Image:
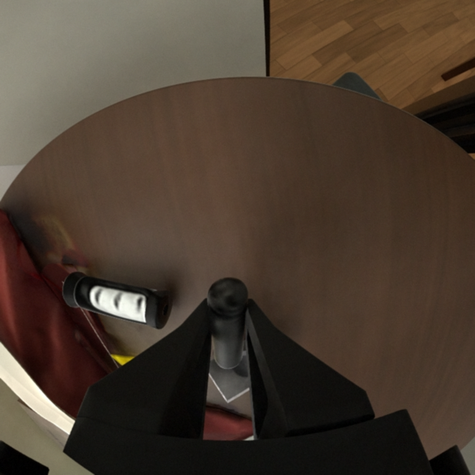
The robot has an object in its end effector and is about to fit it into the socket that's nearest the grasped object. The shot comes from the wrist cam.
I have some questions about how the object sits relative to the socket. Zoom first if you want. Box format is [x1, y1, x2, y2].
[150, 260, 280, 390]
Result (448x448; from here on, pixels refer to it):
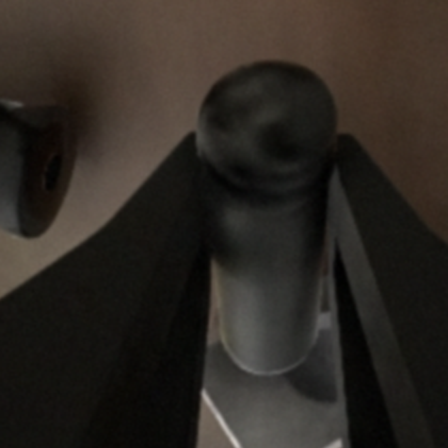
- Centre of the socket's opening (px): [331, 356]
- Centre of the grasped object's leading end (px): [268, 342]
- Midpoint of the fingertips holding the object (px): [270, 165]
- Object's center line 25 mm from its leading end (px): [266, 263]
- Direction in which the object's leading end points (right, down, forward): [-0.02, 0.85, 0.52]
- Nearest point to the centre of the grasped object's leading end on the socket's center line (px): [331, 352]
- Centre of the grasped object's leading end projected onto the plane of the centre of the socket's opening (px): [268, 346]
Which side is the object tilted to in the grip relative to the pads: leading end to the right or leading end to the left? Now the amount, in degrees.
0 degrees
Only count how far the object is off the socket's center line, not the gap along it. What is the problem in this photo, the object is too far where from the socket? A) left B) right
A
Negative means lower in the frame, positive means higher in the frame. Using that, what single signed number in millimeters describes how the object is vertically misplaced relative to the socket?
+1.8 mm
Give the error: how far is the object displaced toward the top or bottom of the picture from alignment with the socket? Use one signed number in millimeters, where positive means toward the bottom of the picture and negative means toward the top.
-1.8 mm
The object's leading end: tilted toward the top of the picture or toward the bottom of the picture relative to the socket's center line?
Down
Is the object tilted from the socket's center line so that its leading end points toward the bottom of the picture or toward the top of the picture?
Down
